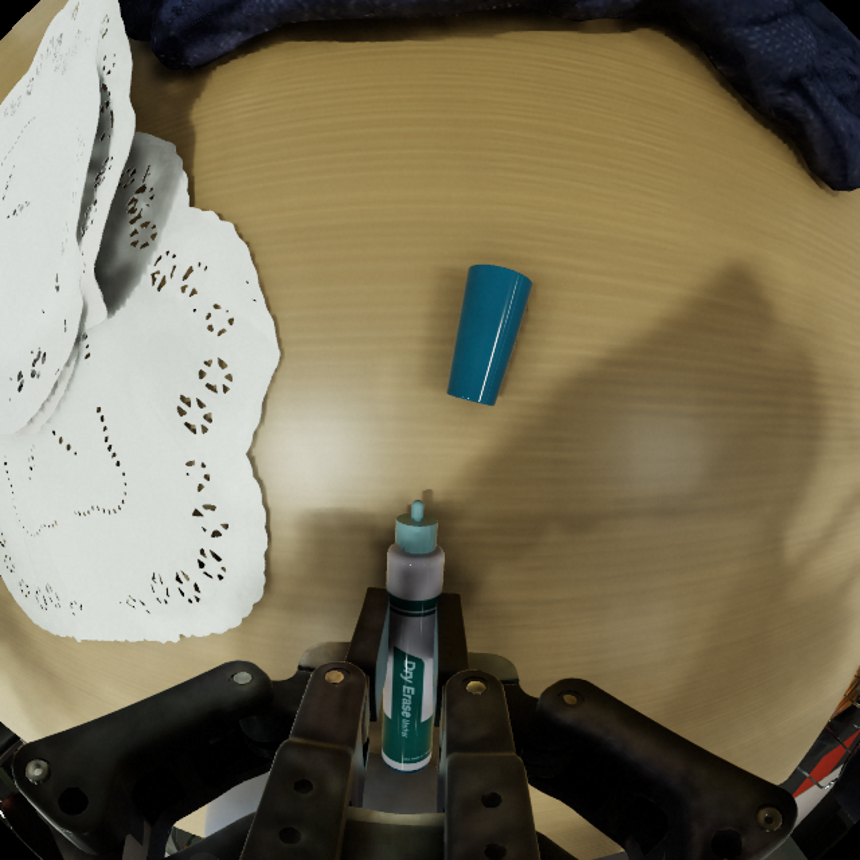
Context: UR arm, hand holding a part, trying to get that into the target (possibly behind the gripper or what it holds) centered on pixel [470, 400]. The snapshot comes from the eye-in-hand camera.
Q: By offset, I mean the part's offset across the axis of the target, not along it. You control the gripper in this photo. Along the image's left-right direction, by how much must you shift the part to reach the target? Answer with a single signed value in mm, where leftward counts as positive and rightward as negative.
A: -6.9 mm
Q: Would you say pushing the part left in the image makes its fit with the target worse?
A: Yes
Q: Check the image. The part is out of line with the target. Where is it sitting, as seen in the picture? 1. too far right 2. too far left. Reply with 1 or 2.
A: 2
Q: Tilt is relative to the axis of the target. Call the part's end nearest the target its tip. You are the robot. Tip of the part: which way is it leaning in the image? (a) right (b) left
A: b
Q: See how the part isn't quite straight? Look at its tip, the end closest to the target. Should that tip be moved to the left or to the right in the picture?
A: Right
